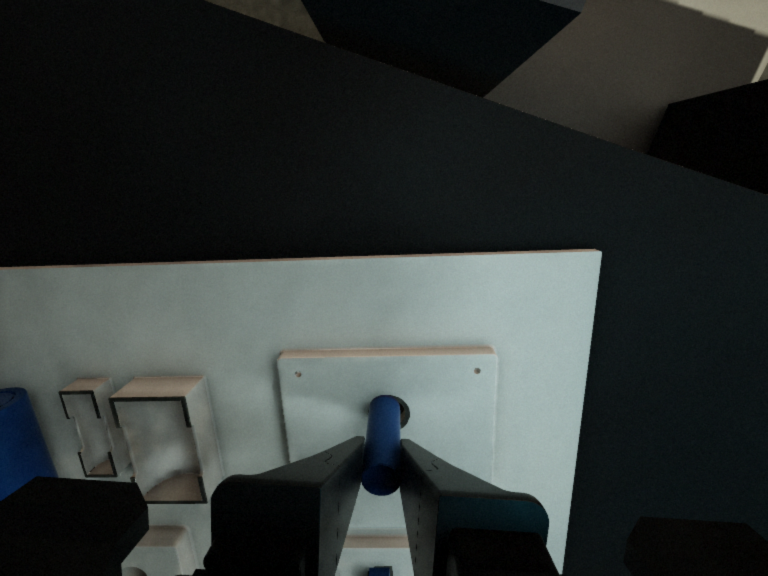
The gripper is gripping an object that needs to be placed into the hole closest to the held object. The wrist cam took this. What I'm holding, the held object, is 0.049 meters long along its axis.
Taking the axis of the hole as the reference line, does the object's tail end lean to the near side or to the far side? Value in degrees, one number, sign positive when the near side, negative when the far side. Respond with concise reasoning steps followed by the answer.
If it were straight, the object would be seen about 34° from end-on
It's seen about 34° from end-on
Its tail end leans 34 - 34 = 0°
So: 0

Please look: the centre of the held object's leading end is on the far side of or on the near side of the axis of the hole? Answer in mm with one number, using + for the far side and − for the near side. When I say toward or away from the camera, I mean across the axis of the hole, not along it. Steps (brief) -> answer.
Leading end at (384, 407), hole at (388, 413)
Gap along the axis ≈ 0.2 mm
Pushed straight in, it lands at (384, 407)
Its miss has a component of 5.9 px to the near side
Scale that way ≈ 1.67 px/mm
Offset = 5.9 / 1.67 = 3.5 mm
So: -3.5

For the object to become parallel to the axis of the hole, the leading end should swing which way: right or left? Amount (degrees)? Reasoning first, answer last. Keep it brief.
Leading end at (384, 407)
30 mm back along its center line: (382, 447)
If it were straight, that would be at (382, 447)
The difference has a component of 0.1 px right
At about 2.25 px/mm, that's 0.1 / 2.25 = 0.0 mm
Its tail end leans asin(0.0 / 30) = 0° that way
So: 0°

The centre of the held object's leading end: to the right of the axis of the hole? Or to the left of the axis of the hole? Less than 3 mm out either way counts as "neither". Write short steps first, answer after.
Leading end at (384, 407), hole at (388, 413)
Gap along the axis ≈ 0.2 mm
Pushed straight in, it lands at (384, 407)
Its miss has a component of 4.5 px left
Scale that way ≈ 1.92 px/mm
Offset = 4.5 / 1.92 = 2.3 mm
So: neither

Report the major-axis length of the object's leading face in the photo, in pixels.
31

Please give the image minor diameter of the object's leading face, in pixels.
27

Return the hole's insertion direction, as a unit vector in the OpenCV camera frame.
[0.03, -0.29, 0.96]

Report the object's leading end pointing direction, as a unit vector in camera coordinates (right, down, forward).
[0.03, -0.29, 0.96]

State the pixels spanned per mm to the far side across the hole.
1.7

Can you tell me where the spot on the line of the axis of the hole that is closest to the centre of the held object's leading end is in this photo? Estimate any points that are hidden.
(388, 413)
